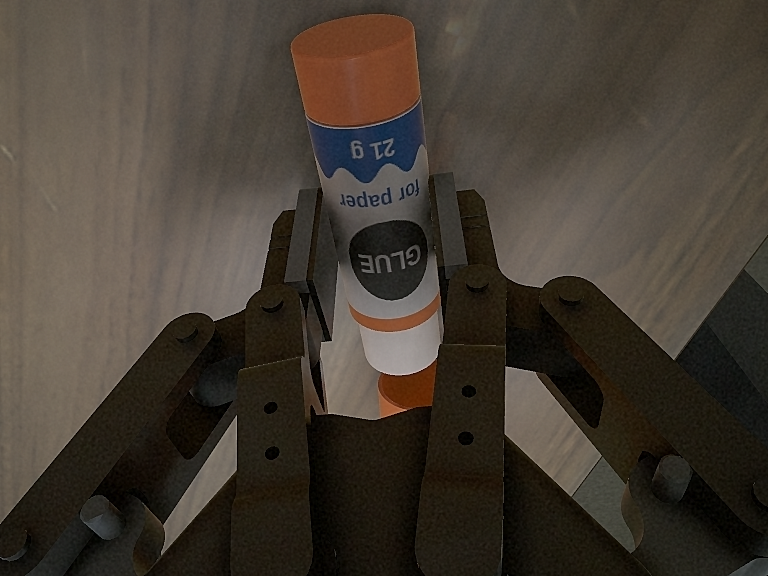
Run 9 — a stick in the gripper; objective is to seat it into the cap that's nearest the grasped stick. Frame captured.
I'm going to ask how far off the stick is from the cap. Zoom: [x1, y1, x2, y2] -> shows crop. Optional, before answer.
[240, 90, 630, 480]
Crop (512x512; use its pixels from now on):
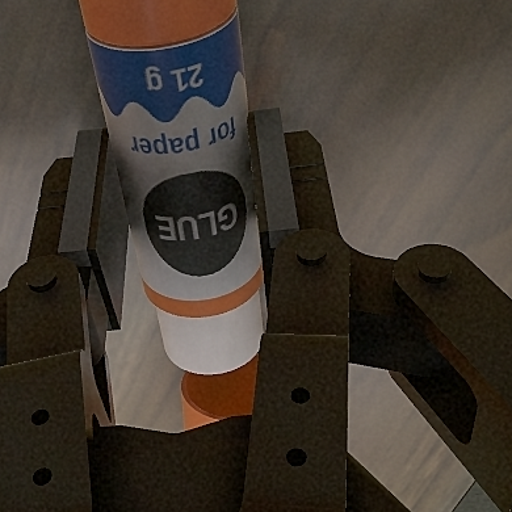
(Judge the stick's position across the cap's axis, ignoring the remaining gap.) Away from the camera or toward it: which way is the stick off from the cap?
away
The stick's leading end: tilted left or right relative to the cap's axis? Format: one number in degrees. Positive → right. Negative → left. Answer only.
5
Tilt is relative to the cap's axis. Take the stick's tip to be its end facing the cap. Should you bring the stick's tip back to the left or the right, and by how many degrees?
The left, 5°
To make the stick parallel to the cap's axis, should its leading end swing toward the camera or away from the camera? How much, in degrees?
toward, 9 degrees
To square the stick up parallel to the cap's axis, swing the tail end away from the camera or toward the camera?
away
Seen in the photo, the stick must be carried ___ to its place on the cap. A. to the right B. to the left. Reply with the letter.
A
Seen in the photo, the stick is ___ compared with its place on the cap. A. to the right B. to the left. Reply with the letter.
B
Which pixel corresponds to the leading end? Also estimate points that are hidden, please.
[213, 337]
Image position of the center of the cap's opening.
[236, 383]
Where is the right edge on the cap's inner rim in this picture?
[286, 382]
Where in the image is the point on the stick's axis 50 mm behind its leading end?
[185, 168]
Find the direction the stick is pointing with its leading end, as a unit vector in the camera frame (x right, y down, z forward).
[0.13, 0.76, 0.63]
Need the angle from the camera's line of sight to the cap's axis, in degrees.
50 degrees
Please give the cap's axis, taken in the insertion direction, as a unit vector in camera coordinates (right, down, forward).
[0.04, 0.86, 0.51]
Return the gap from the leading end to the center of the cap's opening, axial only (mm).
13.3 mm
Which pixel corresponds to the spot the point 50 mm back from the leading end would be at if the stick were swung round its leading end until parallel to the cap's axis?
[206, 149]
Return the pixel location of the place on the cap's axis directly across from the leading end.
[235, 341]
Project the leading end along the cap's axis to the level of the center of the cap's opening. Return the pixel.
[215, 379]
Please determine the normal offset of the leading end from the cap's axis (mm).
5.6 mm
